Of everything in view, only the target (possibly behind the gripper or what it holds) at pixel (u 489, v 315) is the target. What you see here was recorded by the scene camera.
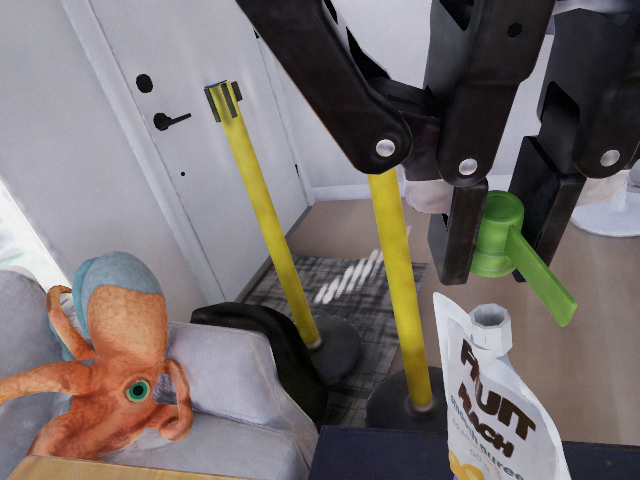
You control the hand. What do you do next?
Swing the gripped cap's upper end 10° left and 15° away from the camera, pivoting on its leading end. Shift the gripped cap 1.1 mm left and 1.3 mm toward the camera. Then guide it straight on.
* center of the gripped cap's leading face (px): (487, 254)
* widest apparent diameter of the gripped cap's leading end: 65 px
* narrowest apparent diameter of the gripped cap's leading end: 46 px
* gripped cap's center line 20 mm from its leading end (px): (497, 205)
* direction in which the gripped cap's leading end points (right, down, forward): [0.13, 0.67, 0.73]
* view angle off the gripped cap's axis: 41°
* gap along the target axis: 23.2 mm
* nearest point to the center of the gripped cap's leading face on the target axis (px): (484, 256)
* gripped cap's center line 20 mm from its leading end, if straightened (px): (482, 194)
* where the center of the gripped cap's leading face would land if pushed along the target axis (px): (492, 313)
